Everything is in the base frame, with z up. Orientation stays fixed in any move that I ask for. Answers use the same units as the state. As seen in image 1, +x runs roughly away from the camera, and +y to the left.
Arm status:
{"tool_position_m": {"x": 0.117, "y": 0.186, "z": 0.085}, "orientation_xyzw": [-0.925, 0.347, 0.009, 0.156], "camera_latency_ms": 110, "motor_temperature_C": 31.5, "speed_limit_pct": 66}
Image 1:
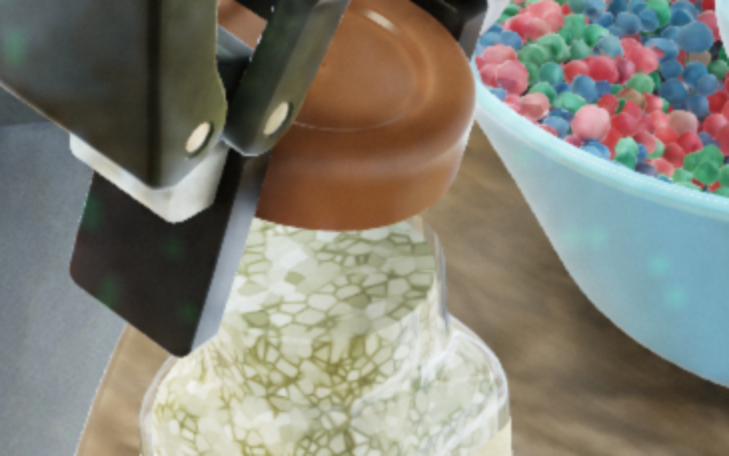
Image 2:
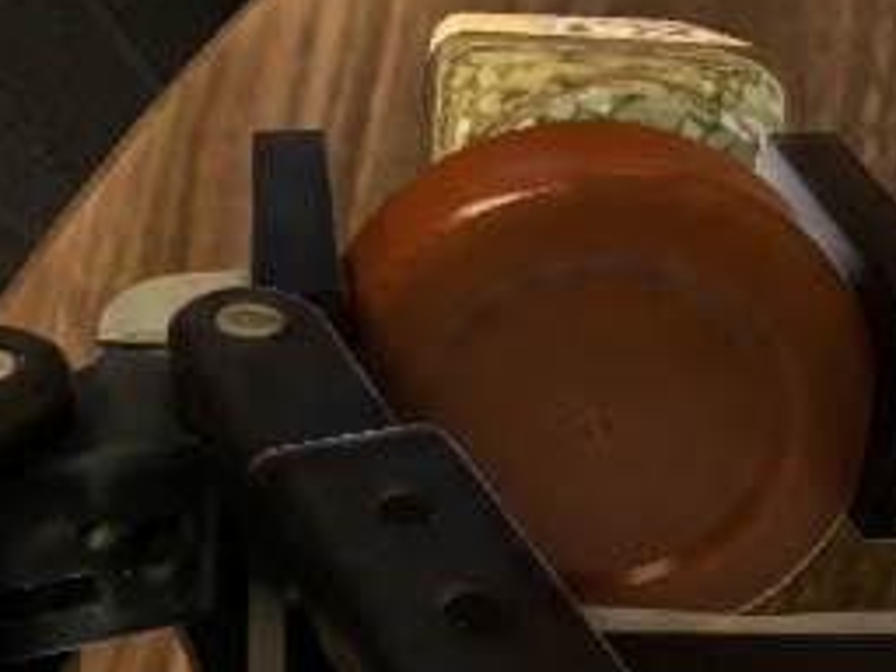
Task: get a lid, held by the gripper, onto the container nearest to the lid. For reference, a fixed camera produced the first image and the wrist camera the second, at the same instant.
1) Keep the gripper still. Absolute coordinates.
{"x": 0.117, "y": 0.186, "z": 0.085}

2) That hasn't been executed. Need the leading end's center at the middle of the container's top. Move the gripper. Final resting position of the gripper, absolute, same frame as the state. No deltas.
{"x": 0.125, "y": 0.185, "z": 0.056}

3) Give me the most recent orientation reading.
[-0.925, 0.347, 0.009, 0.156]
